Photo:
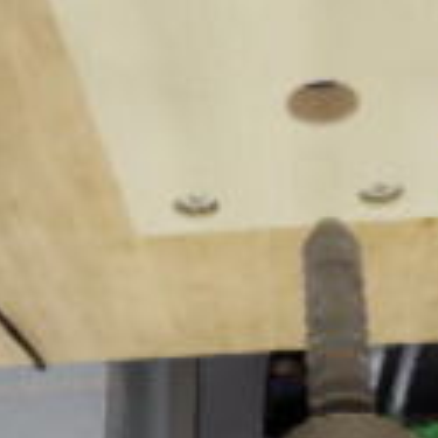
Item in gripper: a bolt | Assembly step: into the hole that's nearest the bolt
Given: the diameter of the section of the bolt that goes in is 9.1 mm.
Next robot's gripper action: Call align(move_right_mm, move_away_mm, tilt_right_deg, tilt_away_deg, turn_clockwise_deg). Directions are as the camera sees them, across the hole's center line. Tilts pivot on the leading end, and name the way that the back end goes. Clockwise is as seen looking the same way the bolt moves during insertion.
align(0.4, 4.5, 0, 17, 0)
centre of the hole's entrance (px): x=322, y=104
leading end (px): x=329, y=230
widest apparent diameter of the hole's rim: 69 px
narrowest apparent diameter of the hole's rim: 41 px
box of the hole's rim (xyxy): [288, 83, 357, 124]
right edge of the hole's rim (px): x=357, y=102
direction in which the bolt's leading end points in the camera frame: [-0.05, -0.65, 0.76]
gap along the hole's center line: 27.9 mm
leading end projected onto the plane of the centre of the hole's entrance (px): x=319, y=89
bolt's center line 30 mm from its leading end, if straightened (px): x=343, y=415
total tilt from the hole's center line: 17.0°
